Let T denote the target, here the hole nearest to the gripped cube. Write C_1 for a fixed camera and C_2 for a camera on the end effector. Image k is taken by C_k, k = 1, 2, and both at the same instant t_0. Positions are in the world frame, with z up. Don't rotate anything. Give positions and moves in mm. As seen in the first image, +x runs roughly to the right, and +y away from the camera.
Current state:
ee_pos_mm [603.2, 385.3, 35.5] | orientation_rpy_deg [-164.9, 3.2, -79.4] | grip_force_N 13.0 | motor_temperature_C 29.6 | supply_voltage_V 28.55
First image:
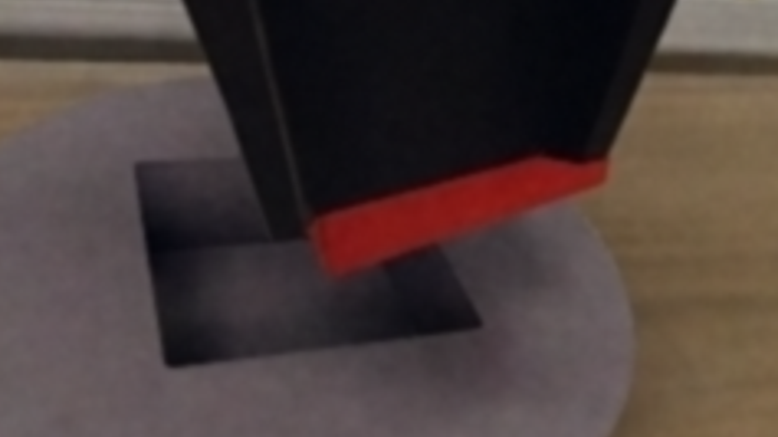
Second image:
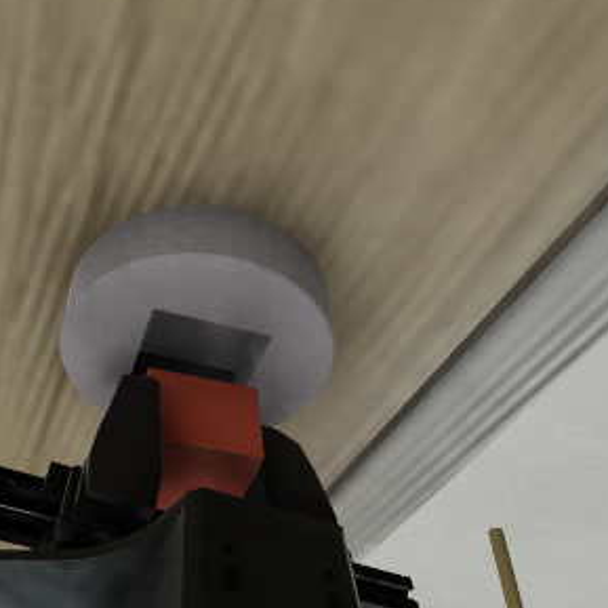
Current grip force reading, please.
13.0 N
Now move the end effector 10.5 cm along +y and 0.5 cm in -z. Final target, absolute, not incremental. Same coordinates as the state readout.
[603.2, 490.3, 30.5]
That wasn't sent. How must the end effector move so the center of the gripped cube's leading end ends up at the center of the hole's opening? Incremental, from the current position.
[-11.1, -5.6, -9.9]
